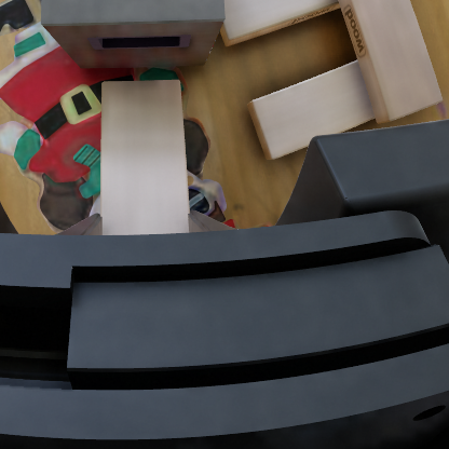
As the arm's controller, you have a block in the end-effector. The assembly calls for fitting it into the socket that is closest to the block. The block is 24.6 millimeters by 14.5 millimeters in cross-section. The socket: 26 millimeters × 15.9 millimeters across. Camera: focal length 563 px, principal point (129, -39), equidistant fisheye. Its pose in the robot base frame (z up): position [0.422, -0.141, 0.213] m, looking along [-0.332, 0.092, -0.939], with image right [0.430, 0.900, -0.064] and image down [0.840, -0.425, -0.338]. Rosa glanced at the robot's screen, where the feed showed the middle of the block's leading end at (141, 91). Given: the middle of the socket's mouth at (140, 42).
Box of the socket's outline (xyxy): [97, 36, 180, 48]
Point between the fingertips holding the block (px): (141, 224)
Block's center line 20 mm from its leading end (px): (142, 147)
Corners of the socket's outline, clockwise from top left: (97, 38), (180, 36), (179, 46), (102, 48)
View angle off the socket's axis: 78°
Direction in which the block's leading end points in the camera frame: [-0.02, -0.73, 0.68]
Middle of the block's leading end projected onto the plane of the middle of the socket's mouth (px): (140, 44)
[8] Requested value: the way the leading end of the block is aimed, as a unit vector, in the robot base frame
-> [-0.85, 0.36, -0.39]
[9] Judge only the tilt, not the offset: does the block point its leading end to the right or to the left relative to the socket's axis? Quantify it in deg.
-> 1° left
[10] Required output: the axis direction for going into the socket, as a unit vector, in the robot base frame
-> [-0.91, 0.42, 0.00]
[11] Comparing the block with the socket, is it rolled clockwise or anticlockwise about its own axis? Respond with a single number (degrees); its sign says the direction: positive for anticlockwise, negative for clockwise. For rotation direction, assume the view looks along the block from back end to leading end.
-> -2
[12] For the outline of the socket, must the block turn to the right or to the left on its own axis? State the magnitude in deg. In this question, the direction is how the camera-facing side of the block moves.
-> 2° left
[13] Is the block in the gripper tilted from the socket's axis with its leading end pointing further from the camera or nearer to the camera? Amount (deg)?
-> 23° further
